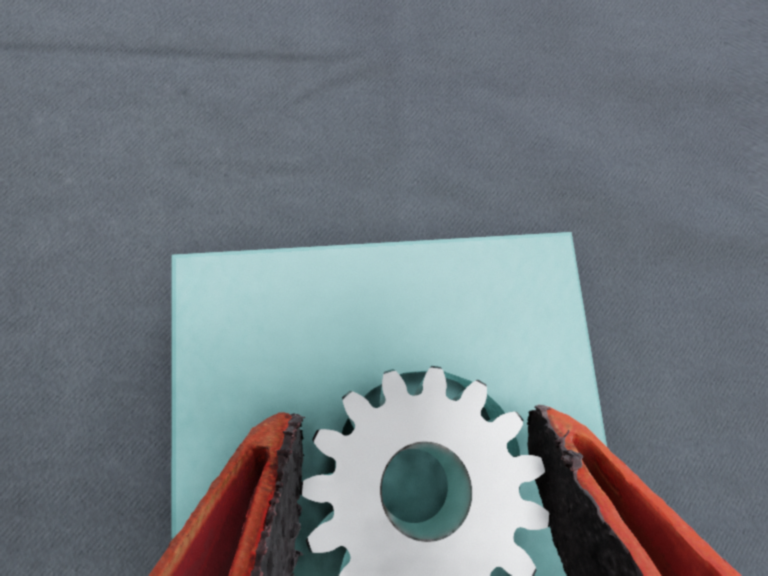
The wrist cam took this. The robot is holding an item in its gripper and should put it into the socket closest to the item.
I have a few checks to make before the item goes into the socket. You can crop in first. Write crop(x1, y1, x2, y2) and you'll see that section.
crop(190, 146, 620, 576)
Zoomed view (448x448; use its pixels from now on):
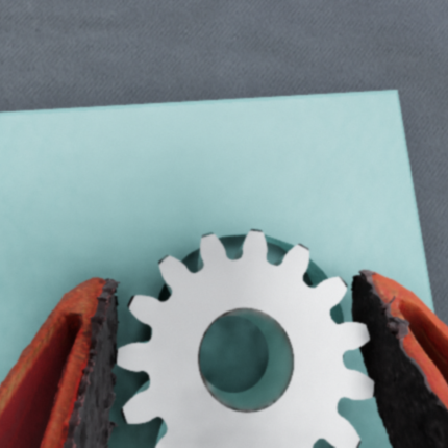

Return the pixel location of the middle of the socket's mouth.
(249, 332)

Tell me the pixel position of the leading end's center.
(232, 353)

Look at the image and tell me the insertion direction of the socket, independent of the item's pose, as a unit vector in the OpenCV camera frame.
[-0.08, 0.20, 0.98]

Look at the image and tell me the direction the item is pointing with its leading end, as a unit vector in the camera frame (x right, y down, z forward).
[-0.03, 0.35, 0.94]

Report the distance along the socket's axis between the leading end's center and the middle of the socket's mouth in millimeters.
Hard to tell from nearly end-on: probably 0 to 13 mm. A side view would settle it.

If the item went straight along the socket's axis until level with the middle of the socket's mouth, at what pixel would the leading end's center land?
(230, 349)

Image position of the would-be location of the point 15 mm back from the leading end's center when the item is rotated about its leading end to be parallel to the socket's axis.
(244, 370)

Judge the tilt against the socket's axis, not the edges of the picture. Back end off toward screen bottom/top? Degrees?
Toward screen top, 9°

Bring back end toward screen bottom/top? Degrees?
Toward screen bottom, 9°

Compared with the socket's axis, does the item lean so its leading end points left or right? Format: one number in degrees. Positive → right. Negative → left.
3

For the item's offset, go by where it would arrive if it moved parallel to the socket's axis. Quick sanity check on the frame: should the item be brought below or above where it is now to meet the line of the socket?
Above

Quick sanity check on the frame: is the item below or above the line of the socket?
Below
